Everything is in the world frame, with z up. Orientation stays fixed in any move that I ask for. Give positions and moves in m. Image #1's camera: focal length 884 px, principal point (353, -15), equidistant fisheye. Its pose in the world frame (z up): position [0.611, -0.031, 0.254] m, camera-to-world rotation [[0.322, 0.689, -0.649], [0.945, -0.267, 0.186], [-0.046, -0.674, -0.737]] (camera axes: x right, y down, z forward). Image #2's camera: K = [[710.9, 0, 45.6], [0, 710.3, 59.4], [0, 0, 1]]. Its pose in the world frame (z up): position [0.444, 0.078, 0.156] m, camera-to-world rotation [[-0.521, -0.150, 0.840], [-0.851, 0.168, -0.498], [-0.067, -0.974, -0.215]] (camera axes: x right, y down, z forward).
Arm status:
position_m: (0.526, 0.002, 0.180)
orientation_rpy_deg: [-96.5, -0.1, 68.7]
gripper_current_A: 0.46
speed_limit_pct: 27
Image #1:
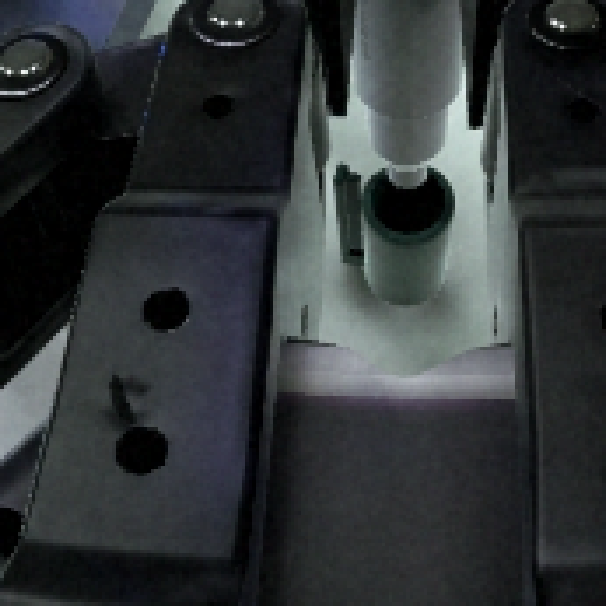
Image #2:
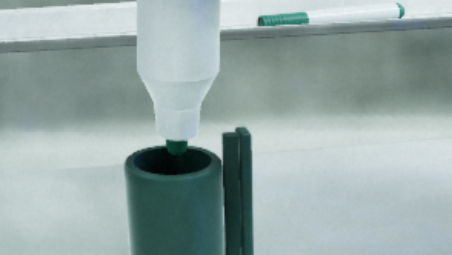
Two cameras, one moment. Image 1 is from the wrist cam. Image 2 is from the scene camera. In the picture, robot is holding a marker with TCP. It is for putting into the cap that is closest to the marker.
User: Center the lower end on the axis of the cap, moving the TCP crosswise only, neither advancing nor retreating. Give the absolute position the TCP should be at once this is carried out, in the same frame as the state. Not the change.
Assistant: (0.528, 0.001, 0.180)
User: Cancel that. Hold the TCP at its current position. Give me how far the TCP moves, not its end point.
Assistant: (0.000, 0.000, 0.000)
